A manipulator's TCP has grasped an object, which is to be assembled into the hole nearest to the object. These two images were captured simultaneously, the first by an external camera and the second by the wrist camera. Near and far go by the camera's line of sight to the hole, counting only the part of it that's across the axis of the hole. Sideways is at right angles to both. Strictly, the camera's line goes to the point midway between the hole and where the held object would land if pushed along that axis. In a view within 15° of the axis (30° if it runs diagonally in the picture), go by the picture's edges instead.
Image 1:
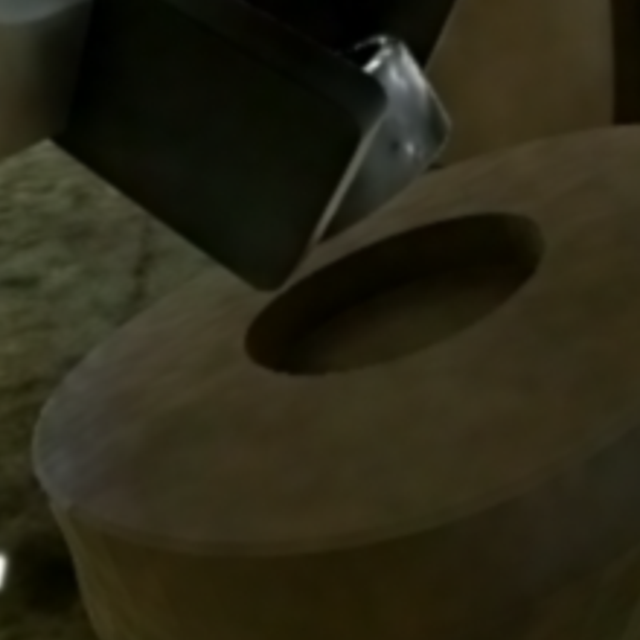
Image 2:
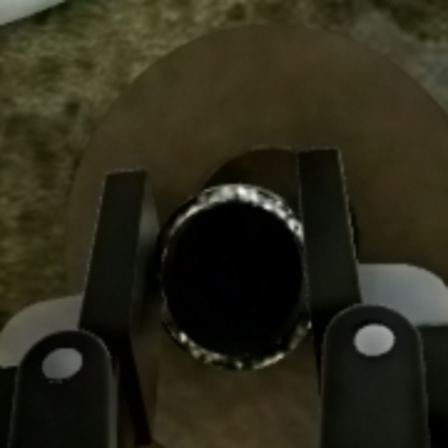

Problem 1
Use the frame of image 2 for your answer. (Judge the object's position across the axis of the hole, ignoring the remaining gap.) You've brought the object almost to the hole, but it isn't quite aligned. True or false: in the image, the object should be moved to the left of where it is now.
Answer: False
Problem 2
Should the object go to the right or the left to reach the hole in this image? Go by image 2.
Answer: The right
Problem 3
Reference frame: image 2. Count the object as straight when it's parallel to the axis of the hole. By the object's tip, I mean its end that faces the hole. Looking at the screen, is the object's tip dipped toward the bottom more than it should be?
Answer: No
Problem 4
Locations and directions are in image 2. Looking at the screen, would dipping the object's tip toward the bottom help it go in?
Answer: Yes
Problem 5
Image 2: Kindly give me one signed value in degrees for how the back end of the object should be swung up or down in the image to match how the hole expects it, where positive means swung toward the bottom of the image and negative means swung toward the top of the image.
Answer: -6°
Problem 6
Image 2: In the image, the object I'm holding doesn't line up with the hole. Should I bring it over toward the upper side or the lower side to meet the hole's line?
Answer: upper
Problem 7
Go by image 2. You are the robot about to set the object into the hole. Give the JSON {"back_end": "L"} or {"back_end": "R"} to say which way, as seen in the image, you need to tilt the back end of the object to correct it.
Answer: {"back_end": "L"}
